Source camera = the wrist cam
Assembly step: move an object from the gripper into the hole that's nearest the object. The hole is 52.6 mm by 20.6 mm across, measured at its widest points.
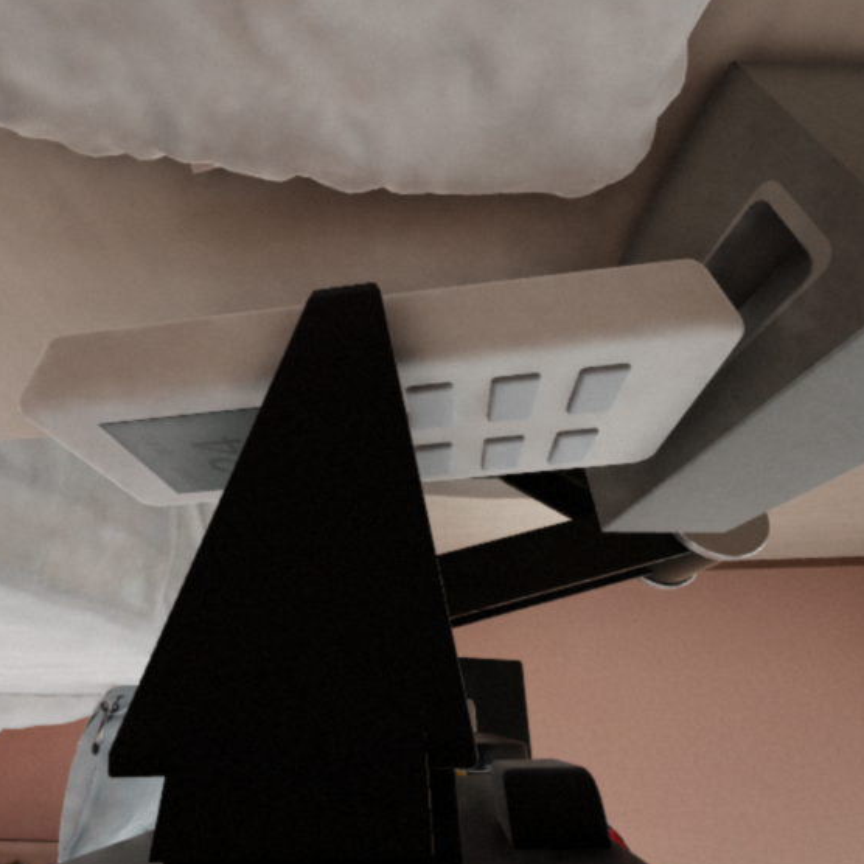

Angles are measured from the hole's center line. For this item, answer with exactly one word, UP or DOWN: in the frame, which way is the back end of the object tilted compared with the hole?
DOWN
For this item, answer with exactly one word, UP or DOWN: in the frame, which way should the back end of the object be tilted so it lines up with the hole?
UP
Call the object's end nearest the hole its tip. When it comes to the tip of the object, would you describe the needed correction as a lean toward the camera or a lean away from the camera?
Away
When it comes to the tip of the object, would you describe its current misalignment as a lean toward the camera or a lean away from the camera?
Toward
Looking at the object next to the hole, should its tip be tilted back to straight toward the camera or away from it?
Its tip should be tilted back away from the camera.
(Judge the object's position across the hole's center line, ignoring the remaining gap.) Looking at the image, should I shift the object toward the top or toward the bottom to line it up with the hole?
Shift it toward the top of the image.
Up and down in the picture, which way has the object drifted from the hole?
Down
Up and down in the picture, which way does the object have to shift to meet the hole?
Up
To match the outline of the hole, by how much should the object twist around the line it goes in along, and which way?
Clockwise, 2°.
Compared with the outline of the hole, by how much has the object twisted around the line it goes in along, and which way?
Anticlockwise, 2°.
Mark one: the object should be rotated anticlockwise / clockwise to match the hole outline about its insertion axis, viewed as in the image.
clockwise
